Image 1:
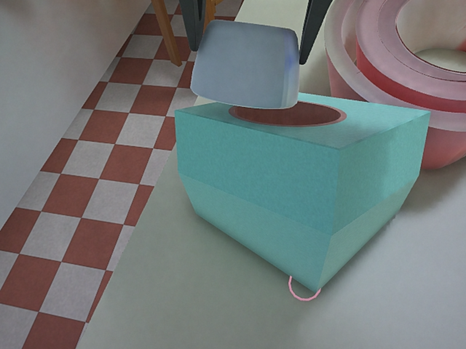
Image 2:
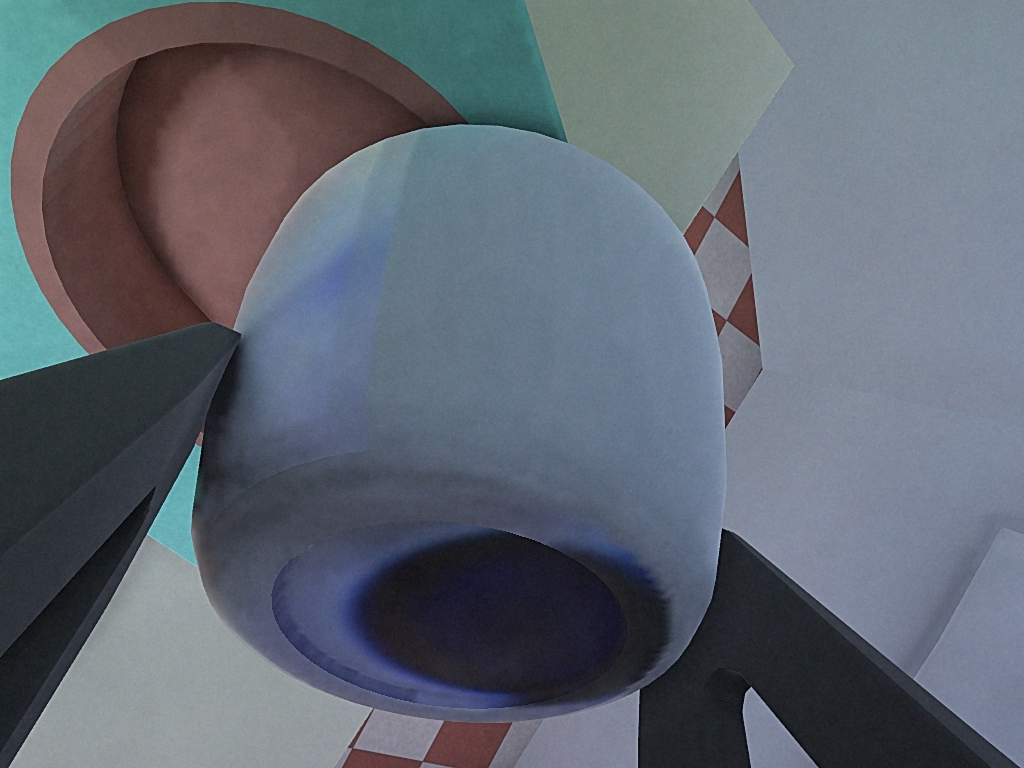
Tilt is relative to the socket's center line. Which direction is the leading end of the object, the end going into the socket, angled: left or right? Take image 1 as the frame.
left
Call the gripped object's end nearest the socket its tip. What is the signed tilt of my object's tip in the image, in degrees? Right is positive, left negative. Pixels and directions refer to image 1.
-7°
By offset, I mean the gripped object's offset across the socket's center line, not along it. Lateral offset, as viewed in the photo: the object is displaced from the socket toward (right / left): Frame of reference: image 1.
Left
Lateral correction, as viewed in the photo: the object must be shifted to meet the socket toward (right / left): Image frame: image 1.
Right
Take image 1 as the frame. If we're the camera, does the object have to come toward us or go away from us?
away from us
